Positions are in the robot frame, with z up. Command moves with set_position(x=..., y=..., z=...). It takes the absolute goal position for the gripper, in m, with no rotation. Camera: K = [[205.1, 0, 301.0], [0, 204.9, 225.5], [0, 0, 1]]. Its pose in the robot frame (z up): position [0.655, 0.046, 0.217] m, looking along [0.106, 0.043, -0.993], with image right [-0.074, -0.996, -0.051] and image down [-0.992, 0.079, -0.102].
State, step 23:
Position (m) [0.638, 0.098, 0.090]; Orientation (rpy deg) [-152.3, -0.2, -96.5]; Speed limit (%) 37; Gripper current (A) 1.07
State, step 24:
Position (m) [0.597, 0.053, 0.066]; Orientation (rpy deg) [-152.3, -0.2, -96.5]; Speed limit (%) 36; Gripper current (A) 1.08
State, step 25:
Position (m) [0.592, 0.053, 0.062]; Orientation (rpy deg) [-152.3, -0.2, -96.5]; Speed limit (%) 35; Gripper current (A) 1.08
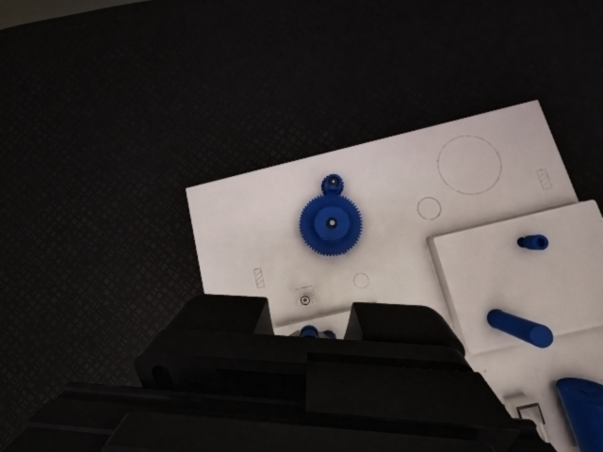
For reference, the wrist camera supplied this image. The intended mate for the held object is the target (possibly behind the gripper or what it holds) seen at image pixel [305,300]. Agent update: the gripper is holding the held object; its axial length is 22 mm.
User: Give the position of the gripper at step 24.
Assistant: [0.597, 0.053, 0.066]
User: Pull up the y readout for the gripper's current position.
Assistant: 0.053
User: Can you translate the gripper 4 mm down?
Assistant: set_position(x=0.592, y=0.053, z=0.058)
